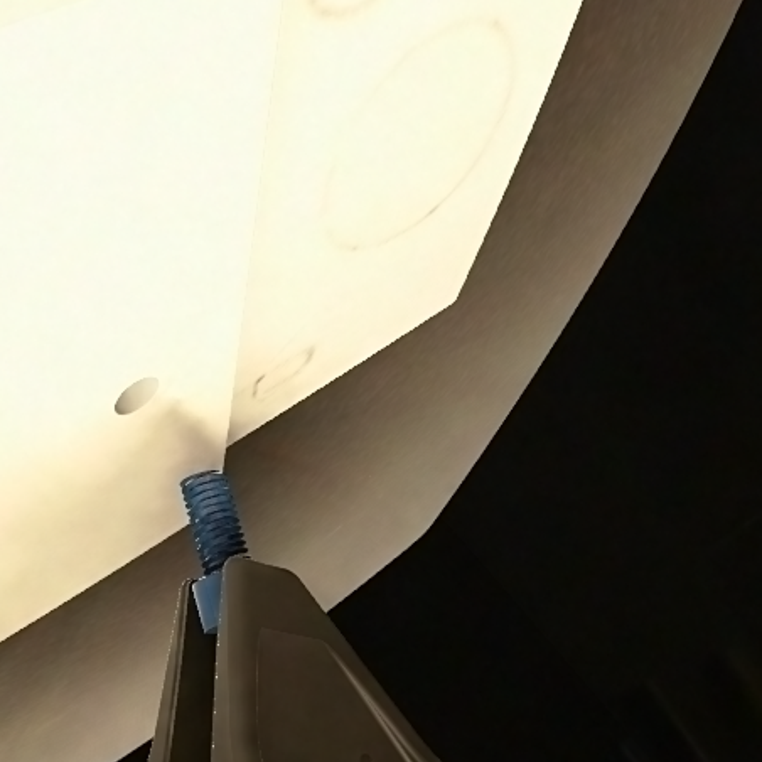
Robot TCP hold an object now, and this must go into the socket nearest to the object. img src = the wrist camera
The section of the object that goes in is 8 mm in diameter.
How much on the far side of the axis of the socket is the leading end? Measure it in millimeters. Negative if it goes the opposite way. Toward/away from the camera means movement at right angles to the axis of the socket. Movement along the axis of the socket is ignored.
+3.6

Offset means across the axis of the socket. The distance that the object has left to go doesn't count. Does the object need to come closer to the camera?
Yes.

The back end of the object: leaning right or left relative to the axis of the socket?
Left

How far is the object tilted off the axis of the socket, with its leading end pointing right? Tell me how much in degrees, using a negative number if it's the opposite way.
+22
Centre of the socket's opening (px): [137, 396]
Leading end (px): [202, 479]
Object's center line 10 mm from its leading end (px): [218, 534]
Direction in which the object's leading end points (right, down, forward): [-0.26, -0.87, 0.42]
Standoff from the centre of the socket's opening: 18.0 mm
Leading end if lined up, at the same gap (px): [198, 473]
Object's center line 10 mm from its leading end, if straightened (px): [238, 524]
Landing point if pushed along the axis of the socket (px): [143, 403]
